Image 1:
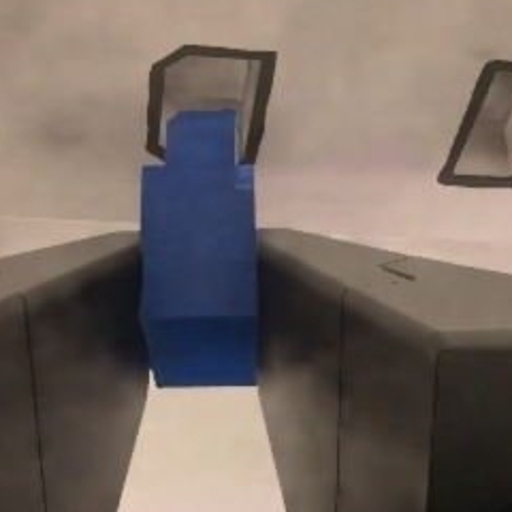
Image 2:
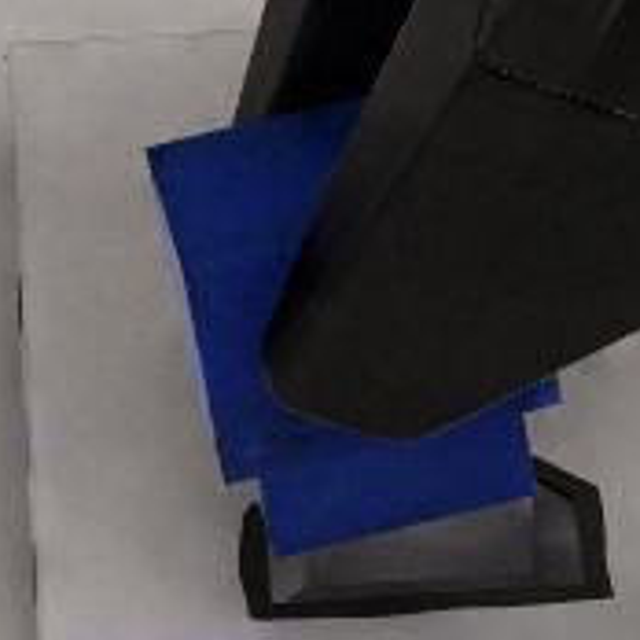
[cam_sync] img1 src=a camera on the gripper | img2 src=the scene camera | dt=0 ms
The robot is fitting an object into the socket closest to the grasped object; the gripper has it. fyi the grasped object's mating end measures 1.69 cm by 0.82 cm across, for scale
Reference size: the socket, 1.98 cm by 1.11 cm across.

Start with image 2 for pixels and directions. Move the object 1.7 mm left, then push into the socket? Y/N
No. That move goes the wrong way. Swing the object's tail end 7° right, pivoting on its leading end. Twist it 8° clockwise, as seen from its tail end. Move the object 1.7 mm right. Then guide it straight in.
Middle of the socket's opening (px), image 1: (206,113)
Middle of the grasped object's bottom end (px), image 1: (204,148)
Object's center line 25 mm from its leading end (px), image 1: (202,343)
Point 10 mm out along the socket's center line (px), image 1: (206,179)
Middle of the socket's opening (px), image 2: (422,535)
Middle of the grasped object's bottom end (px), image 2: (393,486)
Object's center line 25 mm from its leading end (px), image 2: (336,181)
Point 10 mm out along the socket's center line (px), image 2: (419,415)
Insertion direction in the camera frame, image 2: [-0.02, 0.75, 0.66]
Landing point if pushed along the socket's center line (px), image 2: (395,535)
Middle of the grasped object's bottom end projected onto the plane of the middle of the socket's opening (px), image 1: (204,122)

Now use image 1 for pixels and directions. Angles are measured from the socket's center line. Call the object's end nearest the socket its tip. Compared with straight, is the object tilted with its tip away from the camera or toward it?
It's tilted with its tip toward the camera.
